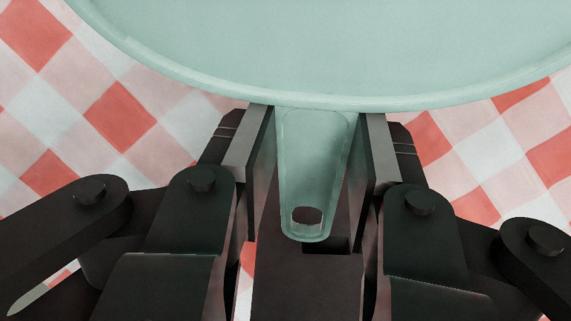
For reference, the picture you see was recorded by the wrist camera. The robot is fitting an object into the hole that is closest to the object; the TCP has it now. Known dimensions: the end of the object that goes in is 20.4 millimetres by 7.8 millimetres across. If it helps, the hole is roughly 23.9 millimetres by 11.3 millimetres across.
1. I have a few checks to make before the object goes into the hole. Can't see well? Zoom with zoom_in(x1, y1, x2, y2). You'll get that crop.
zoom_in(160, 60, 410, 310)
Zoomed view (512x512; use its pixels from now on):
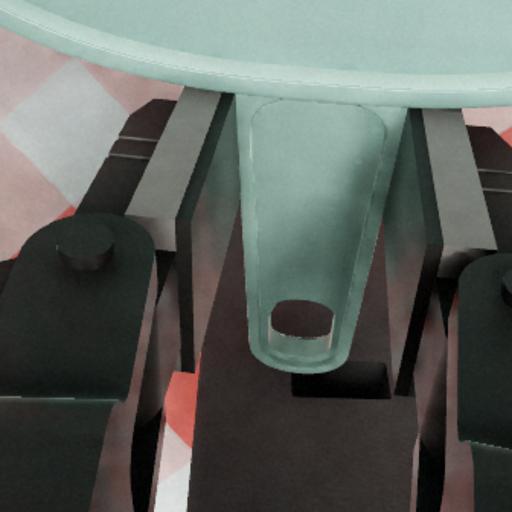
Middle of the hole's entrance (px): (340, 378)
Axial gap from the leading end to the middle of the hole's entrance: 22.4 mm
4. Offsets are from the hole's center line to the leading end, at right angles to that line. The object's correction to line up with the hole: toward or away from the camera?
Away
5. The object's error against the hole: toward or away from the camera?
Toward
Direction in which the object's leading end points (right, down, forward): [0.00, 0.63, 0.77]
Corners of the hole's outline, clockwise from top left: (290, 358), (385, 361), (391, 399), (291, 396)
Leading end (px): (298, 357)
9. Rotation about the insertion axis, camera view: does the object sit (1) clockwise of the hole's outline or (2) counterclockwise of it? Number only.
1
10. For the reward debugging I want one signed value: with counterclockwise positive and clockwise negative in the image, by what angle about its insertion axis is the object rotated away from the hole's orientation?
-6°
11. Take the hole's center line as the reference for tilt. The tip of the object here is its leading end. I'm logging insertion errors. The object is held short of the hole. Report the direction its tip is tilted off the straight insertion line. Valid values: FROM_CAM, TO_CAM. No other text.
FROM_CAM
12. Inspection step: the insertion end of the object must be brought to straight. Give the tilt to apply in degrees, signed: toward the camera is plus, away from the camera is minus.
11°
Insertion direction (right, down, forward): [-0.03, 0.77, 0.64]
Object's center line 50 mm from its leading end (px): (311, 209)
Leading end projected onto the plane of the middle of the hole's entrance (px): (291, 419)
